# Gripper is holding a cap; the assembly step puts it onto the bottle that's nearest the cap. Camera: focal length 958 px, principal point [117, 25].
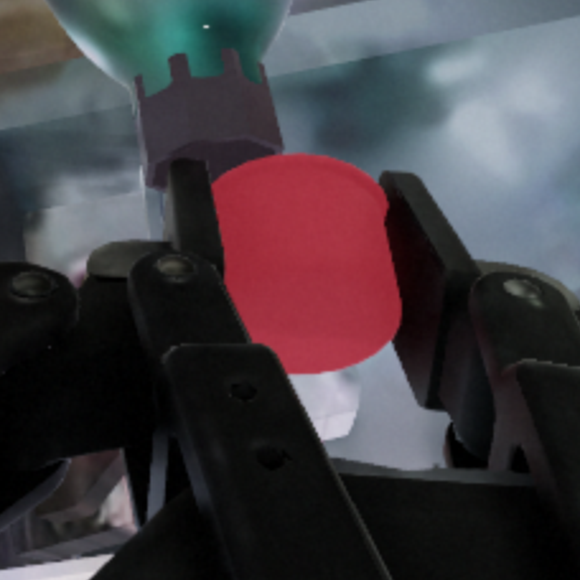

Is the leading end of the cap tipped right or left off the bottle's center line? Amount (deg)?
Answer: Right, 7°

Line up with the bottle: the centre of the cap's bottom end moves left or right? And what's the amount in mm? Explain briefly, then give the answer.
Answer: Leading end at [291, 218], bottle at [212, 168]
Gap along the axis ≈ 11.9 mm
Pushed straight on, it lands at [274, 155]
Its miss has a component of 63.2 px right
Scale that way ≈ 5.65 px/mm
Offset = 63.2 / 5.65 = 11.2 mm
Answer: Left, 11.2 mm

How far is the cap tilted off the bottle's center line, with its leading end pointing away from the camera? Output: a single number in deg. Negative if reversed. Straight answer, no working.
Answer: 20
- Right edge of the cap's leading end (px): [389, 207]
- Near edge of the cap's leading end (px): [282, 152]
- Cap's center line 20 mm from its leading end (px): [303, 320]
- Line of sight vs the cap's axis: 50°
